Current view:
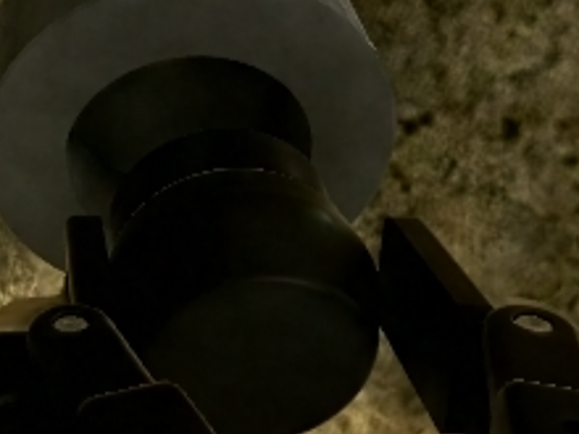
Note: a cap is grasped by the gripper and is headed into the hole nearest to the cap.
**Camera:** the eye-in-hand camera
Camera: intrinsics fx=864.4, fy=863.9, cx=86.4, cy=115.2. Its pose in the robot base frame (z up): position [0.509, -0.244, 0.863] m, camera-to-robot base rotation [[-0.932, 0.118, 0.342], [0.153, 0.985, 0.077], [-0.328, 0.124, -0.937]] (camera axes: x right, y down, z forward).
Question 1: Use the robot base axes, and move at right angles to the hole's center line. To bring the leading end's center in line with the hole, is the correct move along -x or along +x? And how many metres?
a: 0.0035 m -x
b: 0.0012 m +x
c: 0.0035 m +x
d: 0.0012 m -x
c
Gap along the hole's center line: 0.0169 m
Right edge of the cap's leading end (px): (327, 200)

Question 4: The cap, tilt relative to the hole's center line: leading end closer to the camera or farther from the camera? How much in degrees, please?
Farther, 6.4°

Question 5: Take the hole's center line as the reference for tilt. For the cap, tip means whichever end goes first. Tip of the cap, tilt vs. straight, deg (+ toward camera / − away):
-6.4°
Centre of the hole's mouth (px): (187, 160)
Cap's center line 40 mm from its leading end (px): (251, 357)
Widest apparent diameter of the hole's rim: 249 px
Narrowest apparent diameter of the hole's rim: 189 px
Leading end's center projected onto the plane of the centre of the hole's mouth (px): (207, 170)

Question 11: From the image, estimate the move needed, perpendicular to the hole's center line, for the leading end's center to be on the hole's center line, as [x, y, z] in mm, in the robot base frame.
[3.5, -3.4, 3.2]
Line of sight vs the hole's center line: 40.3°

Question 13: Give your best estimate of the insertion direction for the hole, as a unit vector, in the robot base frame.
[0.22, -0.53, -0.82]

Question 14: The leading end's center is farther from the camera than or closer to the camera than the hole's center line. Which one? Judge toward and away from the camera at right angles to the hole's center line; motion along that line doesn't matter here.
Farther

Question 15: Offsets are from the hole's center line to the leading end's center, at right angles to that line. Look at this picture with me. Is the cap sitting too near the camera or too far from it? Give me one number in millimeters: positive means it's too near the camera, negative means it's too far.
-4.2 mm
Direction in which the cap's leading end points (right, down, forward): [-0.02, -0.50, 0.86]

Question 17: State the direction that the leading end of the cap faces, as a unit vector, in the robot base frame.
[0.25, -0.43, -0.87]
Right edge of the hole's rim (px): (311, 137)

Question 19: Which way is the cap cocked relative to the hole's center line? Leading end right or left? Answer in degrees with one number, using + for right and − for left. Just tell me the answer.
-1.3
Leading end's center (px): (217, 221)
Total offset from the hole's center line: 0.0058 m
